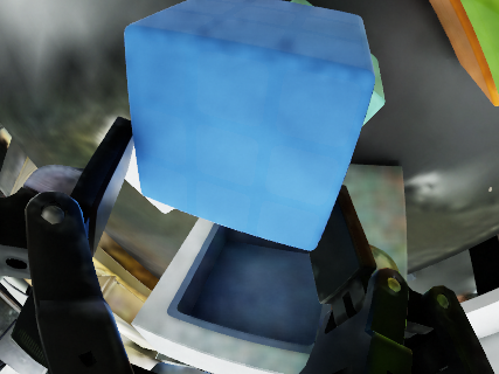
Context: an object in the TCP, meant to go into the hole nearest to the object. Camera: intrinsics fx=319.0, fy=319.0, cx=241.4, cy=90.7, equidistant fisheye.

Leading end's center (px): (246, 172)

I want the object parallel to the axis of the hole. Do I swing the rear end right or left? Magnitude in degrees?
11.5 deg left
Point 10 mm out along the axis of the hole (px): (257, 265)
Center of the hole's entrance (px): (259, 276)
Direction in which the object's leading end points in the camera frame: [-0.08, 0.88, 0.47]
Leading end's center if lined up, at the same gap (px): (243, 185)

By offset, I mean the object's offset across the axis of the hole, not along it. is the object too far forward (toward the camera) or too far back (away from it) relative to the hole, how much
too far back, 7.2 mm

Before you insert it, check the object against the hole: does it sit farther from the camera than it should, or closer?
Farther
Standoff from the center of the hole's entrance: 59.6 mm
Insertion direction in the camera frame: [0.13, 0.90, 0.41]

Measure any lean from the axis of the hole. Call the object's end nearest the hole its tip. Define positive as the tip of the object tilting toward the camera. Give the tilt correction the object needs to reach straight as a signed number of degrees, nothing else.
4.9

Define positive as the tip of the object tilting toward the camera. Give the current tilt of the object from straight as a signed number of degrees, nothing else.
-4.9
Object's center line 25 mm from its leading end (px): (253, 114)
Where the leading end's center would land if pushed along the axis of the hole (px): (261, 264)
